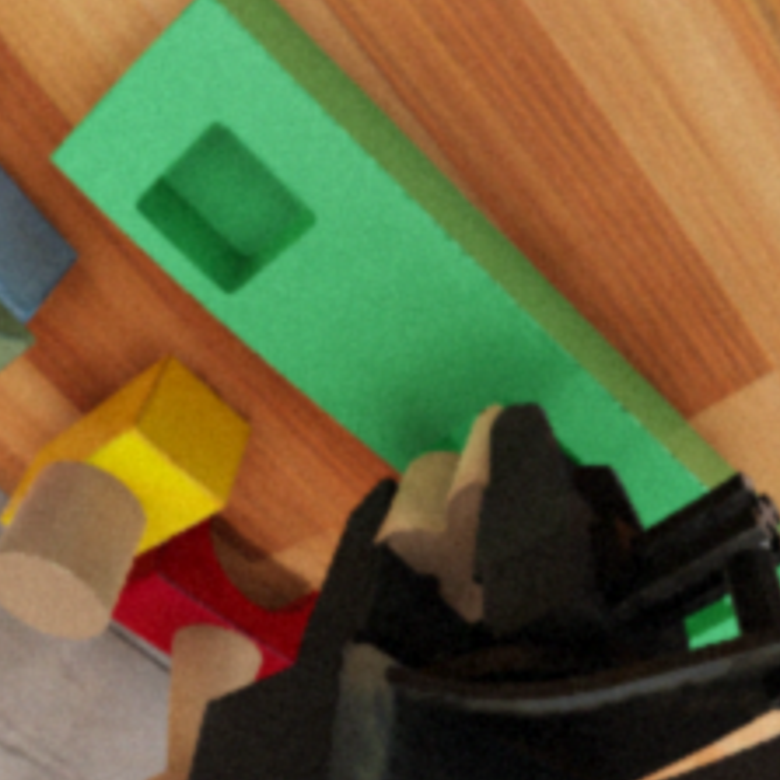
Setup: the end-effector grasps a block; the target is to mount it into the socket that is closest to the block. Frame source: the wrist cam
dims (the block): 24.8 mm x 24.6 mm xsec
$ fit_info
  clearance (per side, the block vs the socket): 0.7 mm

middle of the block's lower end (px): [493, 478]
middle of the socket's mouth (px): [500, 460]
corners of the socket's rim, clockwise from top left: [412, 455], [507, 393], [586, 463], [493, 519]
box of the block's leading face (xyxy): [402, 399, 585, 548]
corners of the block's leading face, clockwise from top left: [402, 464], [499, 399], [585, 489], [487, 548]
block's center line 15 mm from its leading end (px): [480, 524]
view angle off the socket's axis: 43 degrees
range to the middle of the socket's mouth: 18.9 cm
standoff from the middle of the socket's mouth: 17.4 mm
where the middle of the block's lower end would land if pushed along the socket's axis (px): [492, 419]
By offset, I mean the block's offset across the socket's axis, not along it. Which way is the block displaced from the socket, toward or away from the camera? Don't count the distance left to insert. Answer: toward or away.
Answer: toward
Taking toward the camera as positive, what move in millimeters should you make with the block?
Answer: -11.6 mm
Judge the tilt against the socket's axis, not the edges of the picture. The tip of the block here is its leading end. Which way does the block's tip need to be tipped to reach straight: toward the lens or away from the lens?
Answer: Toward the lens, by 10°.
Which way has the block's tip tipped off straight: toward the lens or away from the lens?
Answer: Away from the lens, by 10°.
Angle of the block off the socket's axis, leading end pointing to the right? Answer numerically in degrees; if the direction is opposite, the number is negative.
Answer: 9
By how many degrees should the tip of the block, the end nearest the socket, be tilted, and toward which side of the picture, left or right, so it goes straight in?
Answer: 9° to the left
